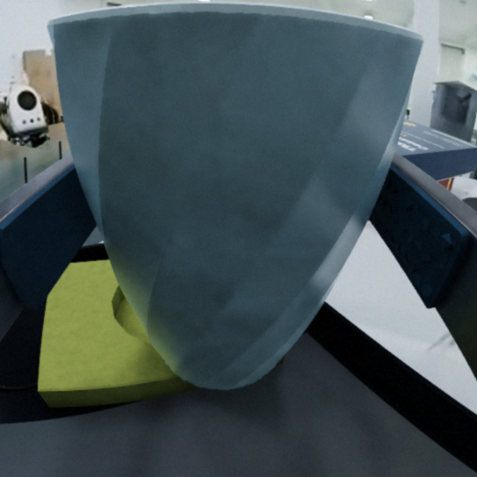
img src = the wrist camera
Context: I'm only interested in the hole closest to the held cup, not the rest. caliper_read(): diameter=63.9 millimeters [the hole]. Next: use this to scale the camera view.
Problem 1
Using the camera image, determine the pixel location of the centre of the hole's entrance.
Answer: (171, 299)
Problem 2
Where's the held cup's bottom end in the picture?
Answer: (220, 332)
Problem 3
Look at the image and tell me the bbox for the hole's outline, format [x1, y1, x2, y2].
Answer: [111, 264, 230, 346]
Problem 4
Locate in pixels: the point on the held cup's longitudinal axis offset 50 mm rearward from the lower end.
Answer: (225, 259)
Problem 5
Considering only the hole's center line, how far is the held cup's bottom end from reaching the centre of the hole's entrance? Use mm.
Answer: 5.1 mm
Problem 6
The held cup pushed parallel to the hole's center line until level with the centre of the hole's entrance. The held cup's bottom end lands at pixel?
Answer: (220, 339)
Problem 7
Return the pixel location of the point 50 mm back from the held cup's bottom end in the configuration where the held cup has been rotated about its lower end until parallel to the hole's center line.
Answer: (226, 245)
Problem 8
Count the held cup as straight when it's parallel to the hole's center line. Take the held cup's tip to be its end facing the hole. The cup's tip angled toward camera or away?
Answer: away
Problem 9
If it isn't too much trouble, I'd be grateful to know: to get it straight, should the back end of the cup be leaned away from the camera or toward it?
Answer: Away
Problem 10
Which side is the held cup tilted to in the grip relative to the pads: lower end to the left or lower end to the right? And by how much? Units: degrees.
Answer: Left, 3°
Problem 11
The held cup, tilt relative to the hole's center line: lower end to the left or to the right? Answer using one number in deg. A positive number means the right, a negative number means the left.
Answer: 1
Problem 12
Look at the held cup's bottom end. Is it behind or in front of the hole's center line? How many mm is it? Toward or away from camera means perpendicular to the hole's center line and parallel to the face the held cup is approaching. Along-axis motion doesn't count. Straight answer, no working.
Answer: In front, 28.3 mm
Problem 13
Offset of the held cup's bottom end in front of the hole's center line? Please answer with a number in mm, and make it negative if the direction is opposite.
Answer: 28.3
